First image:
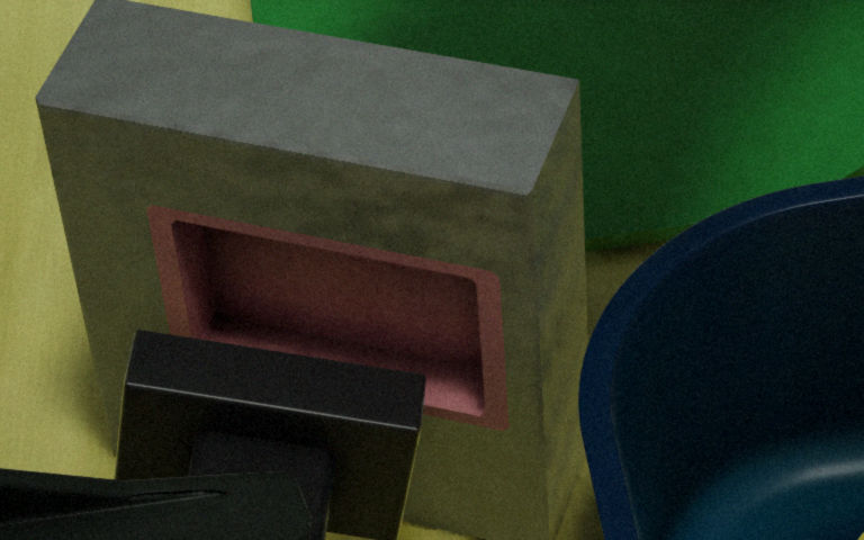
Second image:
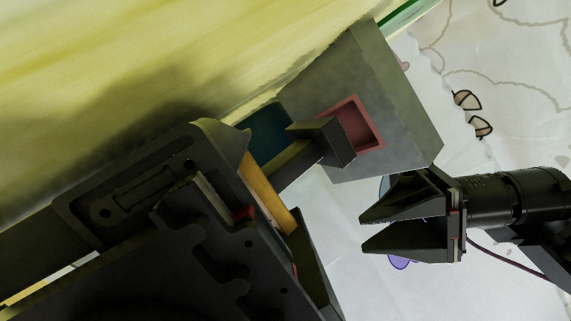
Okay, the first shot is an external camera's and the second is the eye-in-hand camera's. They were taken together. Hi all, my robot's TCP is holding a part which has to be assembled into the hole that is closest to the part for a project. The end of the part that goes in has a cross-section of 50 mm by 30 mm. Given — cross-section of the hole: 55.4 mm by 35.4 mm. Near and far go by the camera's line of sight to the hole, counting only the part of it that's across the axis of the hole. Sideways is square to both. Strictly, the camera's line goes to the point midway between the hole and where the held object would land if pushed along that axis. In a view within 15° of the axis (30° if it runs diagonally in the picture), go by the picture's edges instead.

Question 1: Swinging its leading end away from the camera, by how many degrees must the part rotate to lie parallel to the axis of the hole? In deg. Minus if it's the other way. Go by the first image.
-7.5
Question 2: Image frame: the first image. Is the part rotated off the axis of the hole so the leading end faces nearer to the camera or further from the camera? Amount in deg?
further, 7.5 degrees
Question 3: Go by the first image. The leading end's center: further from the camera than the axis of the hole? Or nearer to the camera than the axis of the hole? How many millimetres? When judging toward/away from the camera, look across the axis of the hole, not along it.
further, 7.7 mm
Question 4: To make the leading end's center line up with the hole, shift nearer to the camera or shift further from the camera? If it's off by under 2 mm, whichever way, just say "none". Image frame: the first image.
nearer
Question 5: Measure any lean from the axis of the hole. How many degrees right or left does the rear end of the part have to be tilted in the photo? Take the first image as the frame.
11.9° left.
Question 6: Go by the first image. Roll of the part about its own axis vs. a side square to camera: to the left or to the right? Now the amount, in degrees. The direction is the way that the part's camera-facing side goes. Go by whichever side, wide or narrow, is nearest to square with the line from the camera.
left, 0.5 degrees
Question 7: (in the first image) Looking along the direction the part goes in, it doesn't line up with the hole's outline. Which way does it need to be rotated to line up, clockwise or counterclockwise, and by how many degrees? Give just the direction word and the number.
counterclockwise 11.2
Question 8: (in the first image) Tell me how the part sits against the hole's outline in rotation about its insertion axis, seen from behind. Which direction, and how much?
Clockwise, 11.2 degrees
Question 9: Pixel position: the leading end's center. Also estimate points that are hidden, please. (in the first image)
[273, 407]
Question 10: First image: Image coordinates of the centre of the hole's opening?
[329, 319]
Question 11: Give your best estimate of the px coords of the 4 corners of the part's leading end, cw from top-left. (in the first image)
[135, 324], [428, 371], [404, 486], [123, 442]
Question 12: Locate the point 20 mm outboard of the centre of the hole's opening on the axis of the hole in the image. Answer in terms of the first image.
[290, 402]
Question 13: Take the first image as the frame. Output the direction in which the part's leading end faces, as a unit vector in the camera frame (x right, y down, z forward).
[0.08, -0.69, 0.72]
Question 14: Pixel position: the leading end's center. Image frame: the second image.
[324, 136]
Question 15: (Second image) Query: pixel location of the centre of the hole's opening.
[338, 134]
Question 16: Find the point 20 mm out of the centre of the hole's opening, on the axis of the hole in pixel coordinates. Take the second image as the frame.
[322, 147]
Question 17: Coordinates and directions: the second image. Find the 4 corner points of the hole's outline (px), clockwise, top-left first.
[304, 126], [352, 99], [380, 144], [327, 161]
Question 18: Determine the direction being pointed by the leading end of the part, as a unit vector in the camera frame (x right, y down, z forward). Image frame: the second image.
[0.75, -0.59, 0.30]
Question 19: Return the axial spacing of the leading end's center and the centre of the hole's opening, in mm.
16.8 mm
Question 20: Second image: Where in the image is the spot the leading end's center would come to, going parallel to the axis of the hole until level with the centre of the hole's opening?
[338, 125]
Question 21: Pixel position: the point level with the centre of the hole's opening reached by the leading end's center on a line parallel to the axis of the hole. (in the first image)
[306, 338]
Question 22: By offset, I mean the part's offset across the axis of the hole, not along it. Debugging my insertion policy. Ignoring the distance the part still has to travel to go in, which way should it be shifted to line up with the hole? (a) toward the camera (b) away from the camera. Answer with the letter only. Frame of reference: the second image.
b
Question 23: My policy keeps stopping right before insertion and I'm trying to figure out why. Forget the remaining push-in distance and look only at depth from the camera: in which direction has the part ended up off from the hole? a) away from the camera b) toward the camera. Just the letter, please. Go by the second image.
b
